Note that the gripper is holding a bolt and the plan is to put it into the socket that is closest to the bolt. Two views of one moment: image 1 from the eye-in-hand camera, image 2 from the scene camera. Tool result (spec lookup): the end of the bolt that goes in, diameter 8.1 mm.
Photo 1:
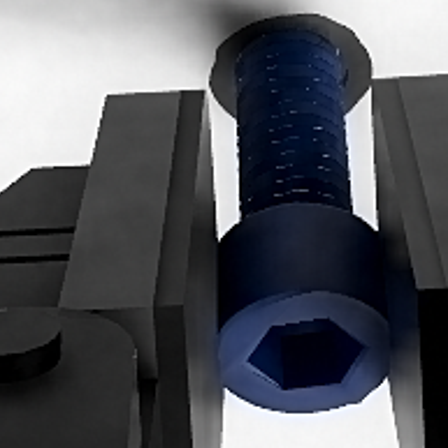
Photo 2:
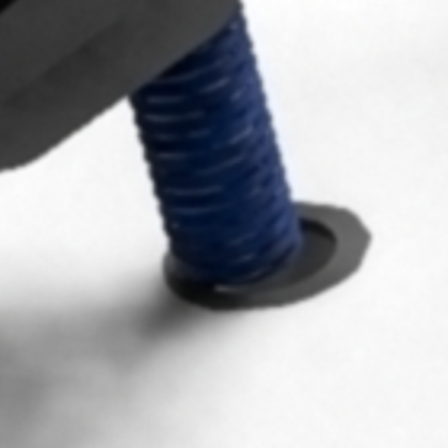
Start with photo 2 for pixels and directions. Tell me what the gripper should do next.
Swing the bolt's back end 2.2 degrees right, pivoting on its leading end. Shift the bolt 1.6 mm right. Then push it straight in.

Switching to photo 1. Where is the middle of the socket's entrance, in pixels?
(291, 74)

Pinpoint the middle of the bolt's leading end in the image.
(287, 64)

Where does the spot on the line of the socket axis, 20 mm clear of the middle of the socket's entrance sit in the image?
(301, 277)

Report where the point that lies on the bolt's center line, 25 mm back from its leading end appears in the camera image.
(302, 315)

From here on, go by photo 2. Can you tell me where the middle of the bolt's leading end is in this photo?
(239, 255)

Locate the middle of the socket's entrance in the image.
(266, 254)

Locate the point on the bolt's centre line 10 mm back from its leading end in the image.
(201, 116)

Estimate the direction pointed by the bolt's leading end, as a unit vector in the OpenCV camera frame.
[0.26, 0.85, 0.46]

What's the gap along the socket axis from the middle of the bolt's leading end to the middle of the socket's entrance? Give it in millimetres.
0.5 mm

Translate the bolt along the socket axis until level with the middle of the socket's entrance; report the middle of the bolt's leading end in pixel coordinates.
(240, 262)

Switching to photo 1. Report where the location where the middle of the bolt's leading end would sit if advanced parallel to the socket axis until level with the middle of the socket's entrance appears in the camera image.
(287, 59)
